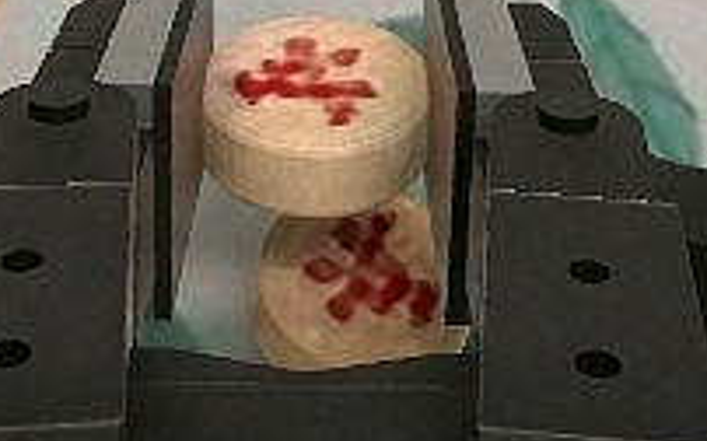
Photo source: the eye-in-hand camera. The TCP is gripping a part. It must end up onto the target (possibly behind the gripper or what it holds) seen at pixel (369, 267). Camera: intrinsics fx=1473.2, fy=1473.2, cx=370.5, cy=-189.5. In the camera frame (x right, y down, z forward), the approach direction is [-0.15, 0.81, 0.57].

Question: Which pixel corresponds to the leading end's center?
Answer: (315, 148)

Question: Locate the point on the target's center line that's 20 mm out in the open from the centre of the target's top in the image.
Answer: (399, 144)

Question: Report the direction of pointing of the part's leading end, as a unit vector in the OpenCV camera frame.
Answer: [-0.03, 0.91, 0.41]

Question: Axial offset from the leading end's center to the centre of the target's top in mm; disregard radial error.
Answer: 14.4 mm

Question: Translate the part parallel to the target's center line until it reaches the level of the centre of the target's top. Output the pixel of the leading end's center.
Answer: (298, 235)

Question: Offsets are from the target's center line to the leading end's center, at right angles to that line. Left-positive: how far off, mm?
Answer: 8.5 mm

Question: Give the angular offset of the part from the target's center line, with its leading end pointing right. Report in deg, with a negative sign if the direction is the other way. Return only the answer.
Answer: 8

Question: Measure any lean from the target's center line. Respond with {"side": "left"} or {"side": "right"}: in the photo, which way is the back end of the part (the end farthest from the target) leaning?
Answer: {"side": "left"}

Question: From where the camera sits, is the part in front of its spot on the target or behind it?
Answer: behind

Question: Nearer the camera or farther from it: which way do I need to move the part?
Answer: Nearer the camera.

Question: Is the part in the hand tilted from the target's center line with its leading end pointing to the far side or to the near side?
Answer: Near side

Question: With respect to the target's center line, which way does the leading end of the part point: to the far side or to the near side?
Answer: Near side

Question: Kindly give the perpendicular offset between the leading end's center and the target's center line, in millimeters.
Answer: 8.8
